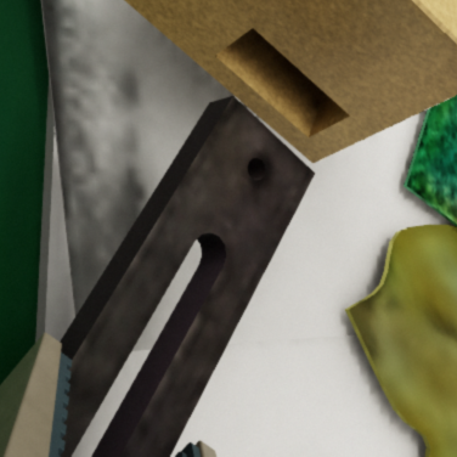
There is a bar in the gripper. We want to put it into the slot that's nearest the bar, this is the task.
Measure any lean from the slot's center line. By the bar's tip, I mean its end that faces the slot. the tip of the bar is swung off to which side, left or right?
right
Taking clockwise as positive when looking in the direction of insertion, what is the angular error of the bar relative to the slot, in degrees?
5°
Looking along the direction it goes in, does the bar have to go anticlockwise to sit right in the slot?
Yes
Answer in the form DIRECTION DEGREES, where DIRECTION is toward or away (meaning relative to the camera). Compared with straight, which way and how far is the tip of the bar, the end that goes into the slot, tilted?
toward 13
